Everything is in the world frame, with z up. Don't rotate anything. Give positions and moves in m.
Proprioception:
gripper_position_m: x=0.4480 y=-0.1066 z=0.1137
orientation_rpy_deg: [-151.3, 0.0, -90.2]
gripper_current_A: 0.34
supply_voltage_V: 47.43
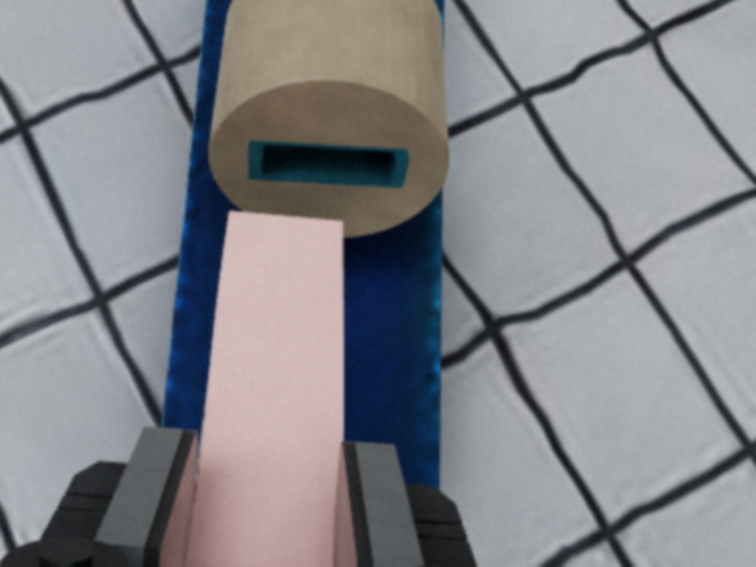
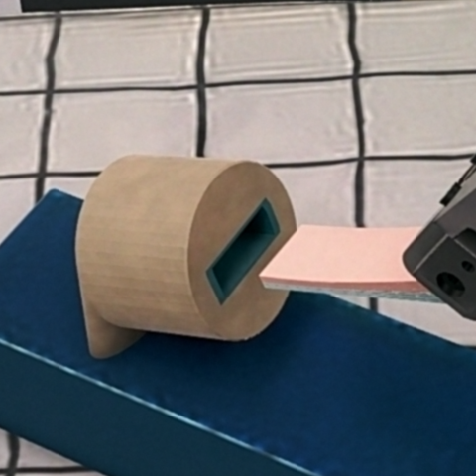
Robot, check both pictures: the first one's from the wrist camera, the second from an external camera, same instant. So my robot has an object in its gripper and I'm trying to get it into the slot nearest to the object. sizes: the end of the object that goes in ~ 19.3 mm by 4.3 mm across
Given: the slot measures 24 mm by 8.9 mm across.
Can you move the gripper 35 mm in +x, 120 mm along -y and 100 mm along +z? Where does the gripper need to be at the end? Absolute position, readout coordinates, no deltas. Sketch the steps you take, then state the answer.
Now at x=0.4480 y=-0.1066 z=0.1137
Move by x=0.0350 y=-0.1200 z=0.1000
x: 0.4480 + 0.0350 = 0.4830
y: -0.1066 - 0.1200 = -0.2266
z: 0.1137 + 0.1000 = 0.2137
Answer: x=0.4830 y=-0.2266 z=0.2137
